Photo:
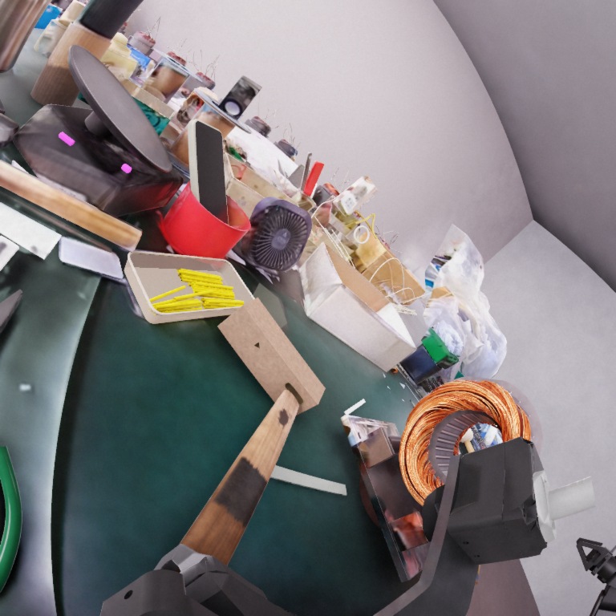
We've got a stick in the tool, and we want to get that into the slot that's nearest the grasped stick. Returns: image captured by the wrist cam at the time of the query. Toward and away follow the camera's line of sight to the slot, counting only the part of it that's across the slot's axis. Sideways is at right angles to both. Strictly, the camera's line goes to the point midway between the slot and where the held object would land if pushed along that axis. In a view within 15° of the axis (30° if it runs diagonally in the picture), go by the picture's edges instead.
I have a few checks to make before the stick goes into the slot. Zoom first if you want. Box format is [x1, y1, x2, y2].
[240, 370, 340, 470]
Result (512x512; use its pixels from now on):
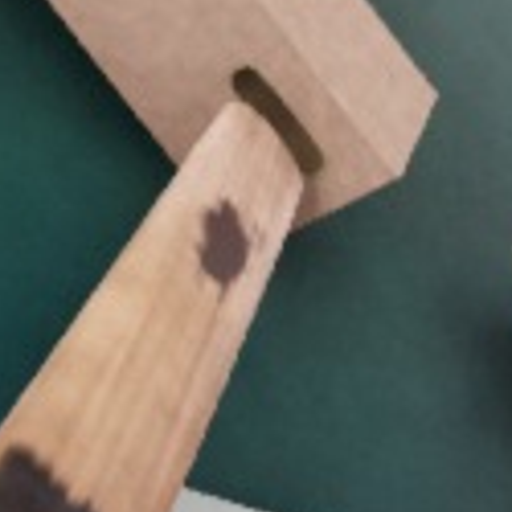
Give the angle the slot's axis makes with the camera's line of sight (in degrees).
35 degrees
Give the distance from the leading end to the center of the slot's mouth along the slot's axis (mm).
4 mm
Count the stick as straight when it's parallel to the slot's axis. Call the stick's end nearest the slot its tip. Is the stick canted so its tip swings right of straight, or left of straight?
Left
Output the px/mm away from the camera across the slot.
4.3
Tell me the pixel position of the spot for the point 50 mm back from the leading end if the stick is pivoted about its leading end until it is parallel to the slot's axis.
(176, 284)
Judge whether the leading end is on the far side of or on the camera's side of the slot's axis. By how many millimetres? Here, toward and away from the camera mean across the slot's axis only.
0 mm
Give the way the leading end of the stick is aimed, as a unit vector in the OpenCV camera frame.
[0.21, -0.22, 0.95]
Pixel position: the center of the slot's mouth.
(278, 121)
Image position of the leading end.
(272, 133)
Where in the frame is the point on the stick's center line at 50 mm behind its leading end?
(191, 281)
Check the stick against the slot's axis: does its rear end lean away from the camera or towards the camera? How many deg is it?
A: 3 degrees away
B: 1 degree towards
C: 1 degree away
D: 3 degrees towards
D
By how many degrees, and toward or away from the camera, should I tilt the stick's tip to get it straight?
3 degrees, toward the camera.
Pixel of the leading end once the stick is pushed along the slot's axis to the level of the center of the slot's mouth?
(277, 123)
